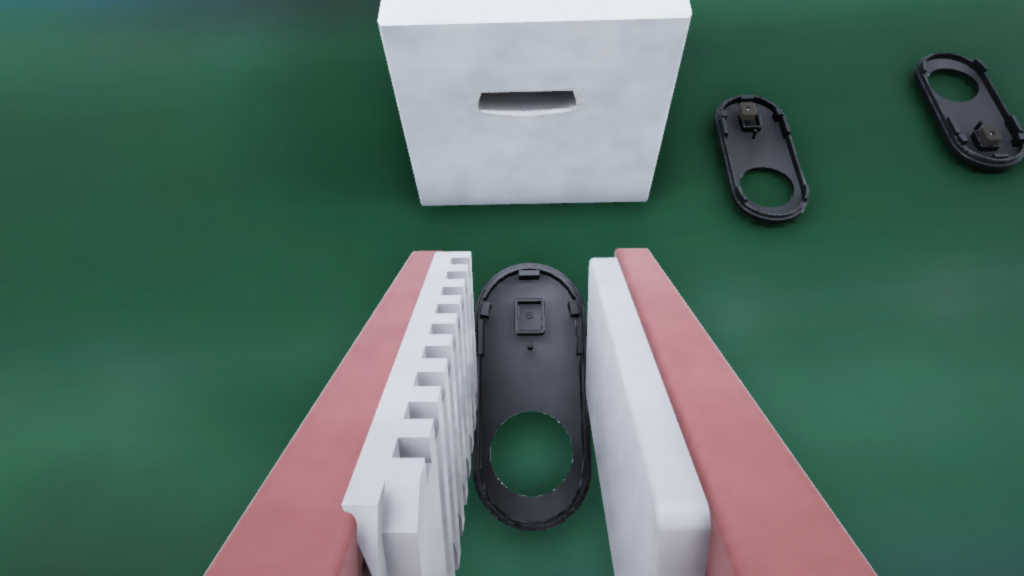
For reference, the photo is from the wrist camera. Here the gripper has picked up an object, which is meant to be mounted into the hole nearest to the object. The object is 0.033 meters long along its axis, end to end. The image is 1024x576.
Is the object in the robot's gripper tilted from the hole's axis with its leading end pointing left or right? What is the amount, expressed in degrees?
0°

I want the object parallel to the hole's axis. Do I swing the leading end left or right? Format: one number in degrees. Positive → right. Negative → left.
0

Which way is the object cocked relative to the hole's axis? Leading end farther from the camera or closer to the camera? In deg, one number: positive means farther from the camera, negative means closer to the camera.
-18

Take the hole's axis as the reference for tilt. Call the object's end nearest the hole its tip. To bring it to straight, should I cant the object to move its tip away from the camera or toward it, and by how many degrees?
Tip away from the camera, 18°

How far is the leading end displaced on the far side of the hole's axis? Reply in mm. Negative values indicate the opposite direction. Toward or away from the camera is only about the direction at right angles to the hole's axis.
-3.3

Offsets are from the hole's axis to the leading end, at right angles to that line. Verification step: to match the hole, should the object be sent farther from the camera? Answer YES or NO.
YES

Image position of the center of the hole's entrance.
(527, 103)

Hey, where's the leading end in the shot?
(529, 262)

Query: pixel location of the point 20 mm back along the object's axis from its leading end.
(530, 420)

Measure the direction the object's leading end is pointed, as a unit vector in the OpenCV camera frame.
[-0.01, -0.97, 0.23]

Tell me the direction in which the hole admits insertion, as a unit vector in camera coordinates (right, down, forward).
[0.00, -0.85, 0.52]

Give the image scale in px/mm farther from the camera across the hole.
4.8

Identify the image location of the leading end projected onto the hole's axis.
(530, 276)

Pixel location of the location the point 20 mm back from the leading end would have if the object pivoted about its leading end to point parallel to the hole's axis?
(531, 410)

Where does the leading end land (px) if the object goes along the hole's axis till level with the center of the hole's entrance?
(525, 87)
